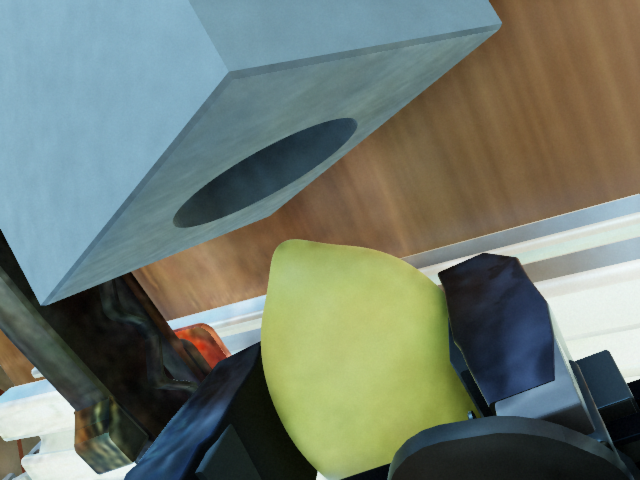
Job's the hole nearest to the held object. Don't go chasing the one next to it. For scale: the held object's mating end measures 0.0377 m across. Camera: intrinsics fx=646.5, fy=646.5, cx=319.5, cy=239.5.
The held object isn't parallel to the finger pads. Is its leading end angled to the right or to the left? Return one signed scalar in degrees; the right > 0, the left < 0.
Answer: -8.1
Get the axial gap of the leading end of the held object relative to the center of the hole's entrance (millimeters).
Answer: 12 mm
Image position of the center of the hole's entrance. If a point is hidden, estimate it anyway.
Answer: (267, 175)
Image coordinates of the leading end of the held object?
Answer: (281, 243)
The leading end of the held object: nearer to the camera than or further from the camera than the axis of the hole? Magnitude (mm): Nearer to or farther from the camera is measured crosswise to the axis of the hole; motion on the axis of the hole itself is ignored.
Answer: Further, 1 mm
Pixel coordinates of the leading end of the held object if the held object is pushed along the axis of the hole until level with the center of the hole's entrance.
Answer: (249, 186)
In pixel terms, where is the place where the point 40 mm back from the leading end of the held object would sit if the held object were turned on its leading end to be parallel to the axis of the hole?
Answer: (387, 432)
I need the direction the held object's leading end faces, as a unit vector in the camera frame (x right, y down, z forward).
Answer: [-0.59, -0.80, -0.09]
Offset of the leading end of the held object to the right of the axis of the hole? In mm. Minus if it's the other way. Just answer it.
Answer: -4
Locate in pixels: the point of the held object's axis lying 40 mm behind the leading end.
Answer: (403, 409)
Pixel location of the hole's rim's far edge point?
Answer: (275, 192)
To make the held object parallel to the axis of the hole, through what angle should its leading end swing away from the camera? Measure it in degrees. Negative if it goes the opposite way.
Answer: +9.4
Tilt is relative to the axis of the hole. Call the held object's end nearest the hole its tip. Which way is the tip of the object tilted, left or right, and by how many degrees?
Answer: Left, 6.9 degrees
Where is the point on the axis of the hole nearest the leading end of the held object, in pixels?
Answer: (299, 232)
